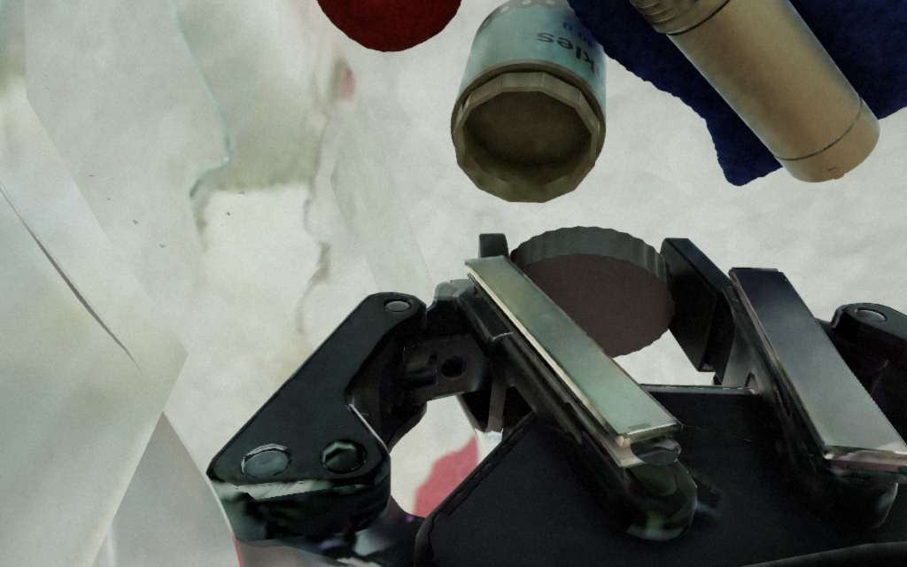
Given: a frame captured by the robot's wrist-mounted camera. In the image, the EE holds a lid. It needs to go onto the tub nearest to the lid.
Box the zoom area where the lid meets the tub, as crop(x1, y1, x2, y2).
crop(280, 20, 680, 420)
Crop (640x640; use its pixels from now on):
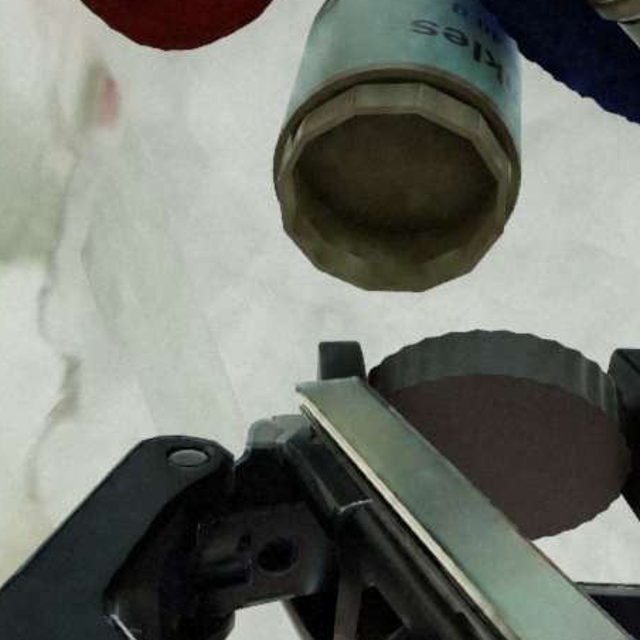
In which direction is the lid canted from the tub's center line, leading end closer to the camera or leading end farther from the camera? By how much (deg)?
0°
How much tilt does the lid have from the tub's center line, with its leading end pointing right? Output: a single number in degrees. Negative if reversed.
0
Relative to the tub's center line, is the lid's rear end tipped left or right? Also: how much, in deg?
0°
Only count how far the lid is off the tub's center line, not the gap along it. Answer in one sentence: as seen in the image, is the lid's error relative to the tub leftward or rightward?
Its error is rightward.
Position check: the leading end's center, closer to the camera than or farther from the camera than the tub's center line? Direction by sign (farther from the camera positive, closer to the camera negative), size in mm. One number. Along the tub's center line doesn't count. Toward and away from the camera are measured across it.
+24
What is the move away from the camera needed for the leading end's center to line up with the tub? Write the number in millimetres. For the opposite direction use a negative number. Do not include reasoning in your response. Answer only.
-24
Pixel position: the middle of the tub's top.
(390, 208)
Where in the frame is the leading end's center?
(484, 425)
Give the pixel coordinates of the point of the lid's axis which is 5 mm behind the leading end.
(483, 446)
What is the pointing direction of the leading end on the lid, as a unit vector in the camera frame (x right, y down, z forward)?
[0.16, -0.77, 0.62]
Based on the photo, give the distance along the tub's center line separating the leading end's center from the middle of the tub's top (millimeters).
30 mm
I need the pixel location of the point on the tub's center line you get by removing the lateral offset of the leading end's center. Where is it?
(373, 322)
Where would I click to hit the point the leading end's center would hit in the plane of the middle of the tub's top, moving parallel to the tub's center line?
(489, 310)
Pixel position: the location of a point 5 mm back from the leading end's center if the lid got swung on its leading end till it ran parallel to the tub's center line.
(483, 446)
